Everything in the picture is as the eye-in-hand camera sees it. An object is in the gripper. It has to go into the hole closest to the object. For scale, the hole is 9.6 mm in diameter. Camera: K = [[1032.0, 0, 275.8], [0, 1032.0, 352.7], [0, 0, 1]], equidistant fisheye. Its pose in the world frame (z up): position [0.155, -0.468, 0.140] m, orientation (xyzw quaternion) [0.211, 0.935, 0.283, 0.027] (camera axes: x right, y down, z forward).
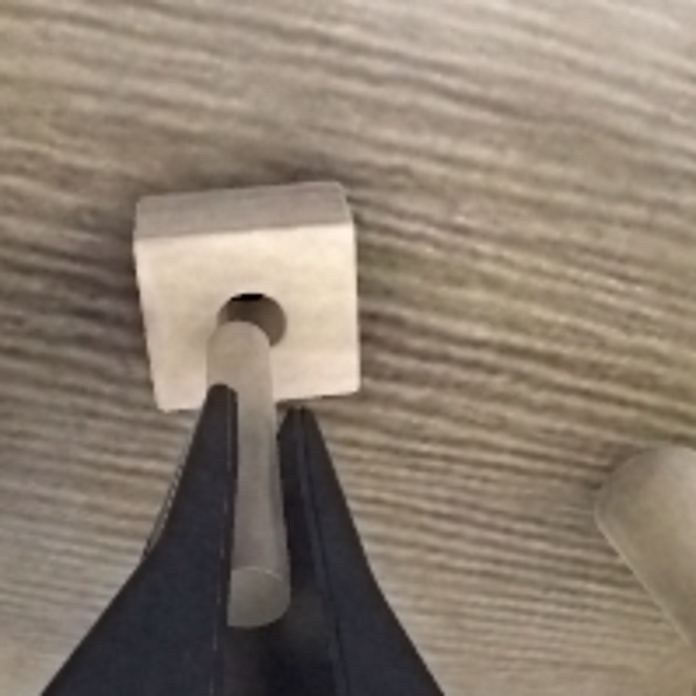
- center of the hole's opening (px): (250, 324)
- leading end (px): (238, 346)
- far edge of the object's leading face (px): (240, 372)
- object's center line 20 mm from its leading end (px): (242, 433)
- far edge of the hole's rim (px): (253, 354)
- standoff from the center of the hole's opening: 2.5 mm
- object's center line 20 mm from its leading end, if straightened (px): (244, 432)
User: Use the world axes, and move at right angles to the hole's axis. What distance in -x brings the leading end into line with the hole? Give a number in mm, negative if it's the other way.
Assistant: 2.5
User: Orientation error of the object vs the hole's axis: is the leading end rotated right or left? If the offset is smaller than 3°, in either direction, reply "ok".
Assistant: ok
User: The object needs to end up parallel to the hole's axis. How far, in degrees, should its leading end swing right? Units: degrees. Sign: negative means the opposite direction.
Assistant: -1
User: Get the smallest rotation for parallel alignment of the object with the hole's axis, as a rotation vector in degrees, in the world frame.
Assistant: [0, -1, 0]
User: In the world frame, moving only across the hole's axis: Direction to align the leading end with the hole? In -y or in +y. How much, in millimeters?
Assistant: 0.9 mm -y
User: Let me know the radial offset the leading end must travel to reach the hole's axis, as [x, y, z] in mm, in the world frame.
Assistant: [-2.5, -0.9, 0.0]
